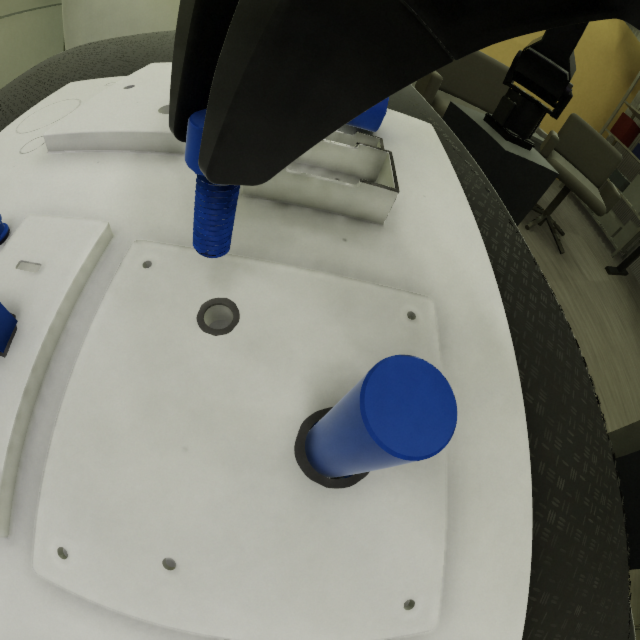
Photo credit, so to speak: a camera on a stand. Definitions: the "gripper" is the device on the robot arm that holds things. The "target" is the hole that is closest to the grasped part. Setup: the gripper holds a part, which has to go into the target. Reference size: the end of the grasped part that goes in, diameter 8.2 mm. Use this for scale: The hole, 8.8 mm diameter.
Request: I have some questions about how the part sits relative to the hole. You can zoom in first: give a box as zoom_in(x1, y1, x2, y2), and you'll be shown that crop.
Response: zoom_in(60, 80, 310, 330)
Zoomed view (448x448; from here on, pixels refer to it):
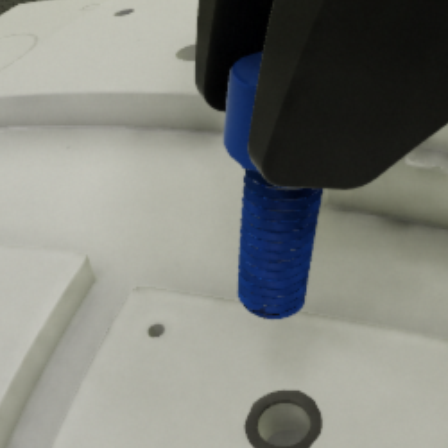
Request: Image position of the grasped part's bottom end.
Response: x=271, y=295
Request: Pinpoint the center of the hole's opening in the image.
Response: x=283, y=422
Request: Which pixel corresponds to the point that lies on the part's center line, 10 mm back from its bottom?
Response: x=278, y=228
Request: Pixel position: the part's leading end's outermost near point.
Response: x=273, y=320
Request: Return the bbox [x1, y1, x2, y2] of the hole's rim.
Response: [257, 399, 310, 446]
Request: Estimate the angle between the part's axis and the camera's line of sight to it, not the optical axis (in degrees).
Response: 47°
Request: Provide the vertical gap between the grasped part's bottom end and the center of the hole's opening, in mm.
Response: 29.5 mm
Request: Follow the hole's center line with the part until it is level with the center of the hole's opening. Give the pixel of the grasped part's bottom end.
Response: x=283, y=422
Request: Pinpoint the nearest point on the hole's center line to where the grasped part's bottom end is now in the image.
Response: x=272, y=295
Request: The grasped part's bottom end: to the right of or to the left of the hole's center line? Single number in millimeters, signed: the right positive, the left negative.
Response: -0.1
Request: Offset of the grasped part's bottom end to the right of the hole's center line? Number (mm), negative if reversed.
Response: -0.1
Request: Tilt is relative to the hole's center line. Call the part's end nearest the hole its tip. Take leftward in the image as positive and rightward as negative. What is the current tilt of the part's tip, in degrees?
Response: 7°
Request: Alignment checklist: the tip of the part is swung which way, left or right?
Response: left
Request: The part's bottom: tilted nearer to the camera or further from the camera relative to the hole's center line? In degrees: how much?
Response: Nearer, 3°
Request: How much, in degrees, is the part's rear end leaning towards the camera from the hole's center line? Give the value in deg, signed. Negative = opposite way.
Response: -3
